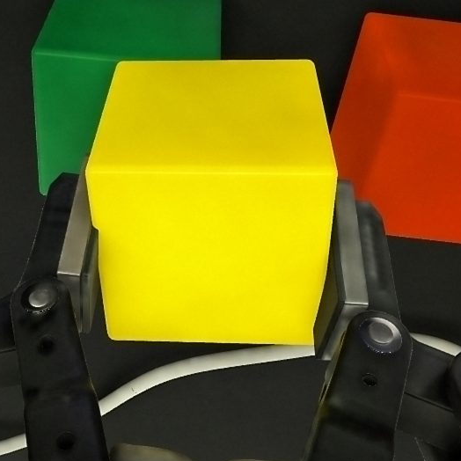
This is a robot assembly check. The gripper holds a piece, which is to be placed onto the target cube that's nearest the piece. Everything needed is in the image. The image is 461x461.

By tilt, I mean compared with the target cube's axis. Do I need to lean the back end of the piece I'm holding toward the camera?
No.
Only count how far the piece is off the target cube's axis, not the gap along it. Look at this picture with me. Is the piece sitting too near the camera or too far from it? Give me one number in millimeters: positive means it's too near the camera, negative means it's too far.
+5.0 mm
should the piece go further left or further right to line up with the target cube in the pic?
further left
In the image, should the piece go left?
Yes
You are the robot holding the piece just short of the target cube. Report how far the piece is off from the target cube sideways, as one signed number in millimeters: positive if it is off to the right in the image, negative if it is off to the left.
+25.4 mm
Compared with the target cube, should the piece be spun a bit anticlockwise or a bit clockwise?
clockwise
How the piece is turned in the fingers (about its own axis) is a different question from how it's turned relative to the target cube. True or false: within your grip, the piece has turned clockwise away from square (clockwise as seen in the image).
False
